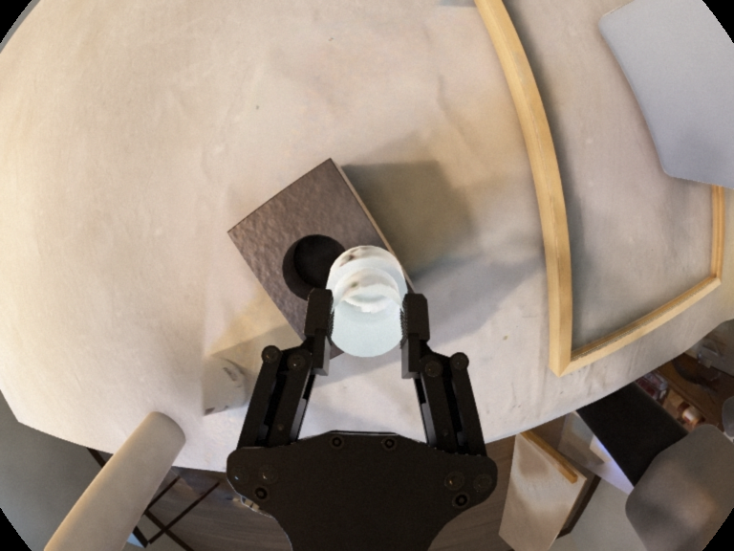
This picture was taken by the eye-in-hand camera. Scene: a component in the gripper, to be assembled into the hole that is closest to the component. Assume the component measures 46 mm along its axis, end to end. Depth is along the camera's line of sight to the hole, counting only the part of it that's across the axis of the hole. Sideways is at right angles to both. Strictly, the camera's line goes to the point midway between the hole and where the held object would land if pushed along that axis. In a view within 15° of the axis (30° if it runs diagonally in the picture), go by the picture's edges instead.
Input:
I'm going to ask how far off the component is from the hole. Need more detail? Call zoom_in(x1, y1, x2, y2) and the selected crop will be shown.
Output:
zoom_in(230, 110, 510, 390)
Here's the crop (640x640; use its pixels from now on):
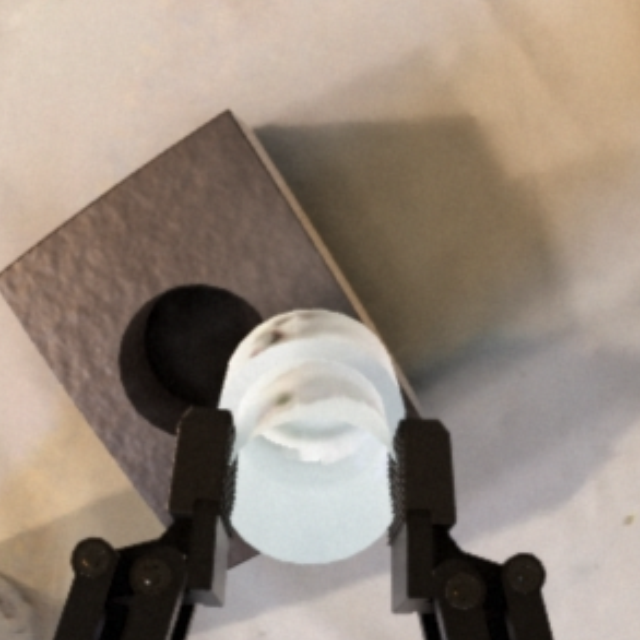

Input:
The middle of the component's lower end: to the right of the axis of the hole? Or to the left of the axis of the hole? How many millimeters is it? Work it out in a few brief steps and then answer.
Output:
Leading end at (309, 385), hole at (196, 364)
Gap along the axis ≈ 10.5 mm
Pushed straight in, it lands at (310, 372)
Its miss has a component of 110.8 px to the right
Scale that way ≈ 4.14 px/mm
Offset = 110.8 / 4.14 = 26.8 mm
Answer: Right, 26.8 mm

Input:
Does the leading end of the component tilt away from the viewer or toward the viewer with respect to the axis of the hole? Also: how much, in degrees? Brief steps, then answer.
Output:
Leading end at (309, 385)
30 mm back along its center line: (309, 452)
If it were straight, that would be at (307, 430)
The difference has a component of 20.2 px away from the viewer
At about 5.07 px/mm, that's 20.2 / 5.07 = 4.0 mm
Its rear end leans asin(4.0 / 30) = 8° that way, so its leading end points toward the viewer
Answer: Toward, 8°

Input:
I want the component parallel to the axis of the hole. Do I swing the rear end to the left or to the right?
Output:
Left

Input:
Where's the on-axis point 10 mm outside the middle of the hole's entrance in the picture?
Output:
(188, 375)

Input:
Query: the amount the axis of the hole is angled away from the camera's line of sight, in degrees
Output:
18°

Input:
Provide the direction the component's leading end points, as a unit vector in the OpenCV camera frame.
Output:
[0.00, -0.41, 0.91]
